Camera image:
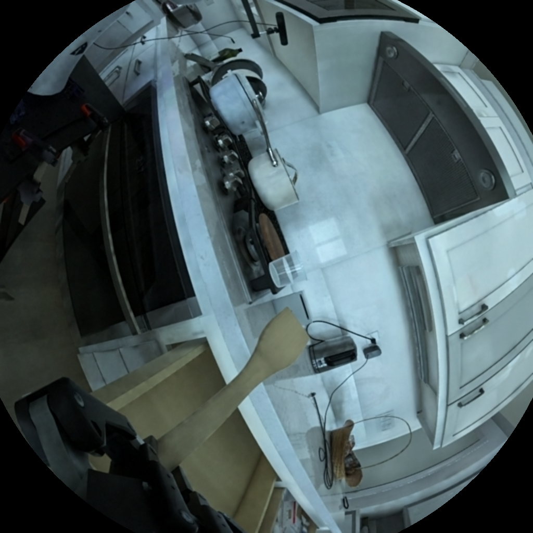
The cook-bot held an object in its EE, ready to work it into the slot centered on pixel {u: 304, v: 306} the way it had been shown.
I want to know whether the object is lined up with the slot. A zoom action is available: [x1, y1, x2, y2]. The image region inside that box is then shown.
[160, 250, 350, 440]
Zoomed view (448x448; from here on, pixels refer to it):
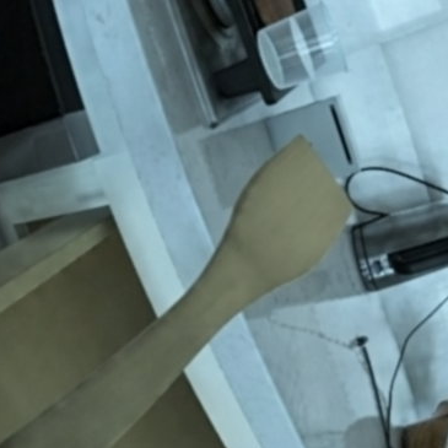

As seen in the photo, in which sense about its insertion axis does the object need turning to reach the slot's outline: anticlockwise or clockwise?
clockwise

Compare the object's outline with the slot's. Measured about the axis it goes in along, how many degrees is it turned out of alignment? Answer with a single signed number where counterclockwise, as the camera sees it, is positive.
+16 degrees

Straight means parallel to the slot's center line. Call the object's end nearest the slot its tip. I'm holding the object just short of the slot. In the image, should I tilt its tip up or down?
Down

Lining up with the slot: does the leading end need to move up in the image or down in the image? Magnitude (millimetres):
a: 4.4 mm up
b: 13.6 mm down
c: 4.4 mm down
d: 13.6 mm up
b

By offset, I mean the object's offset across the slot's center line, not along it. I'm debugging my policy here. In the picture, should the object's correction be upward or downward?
Downward

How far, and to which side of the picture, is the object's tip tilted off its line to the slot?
15° to the right
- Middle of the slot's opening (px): [341, 134]
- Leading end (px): [327, 170]
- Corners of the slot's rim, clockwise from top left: [330, 109], [334, 107], [351, 160], [347, 161]
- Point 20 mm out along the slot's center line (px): [339, 137]
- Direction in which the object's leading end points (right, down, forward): [0.49, -0.22, 0.84]
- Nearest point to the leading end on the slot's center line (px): [307, 190]
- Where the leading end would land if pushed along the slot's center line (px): [352, 122]
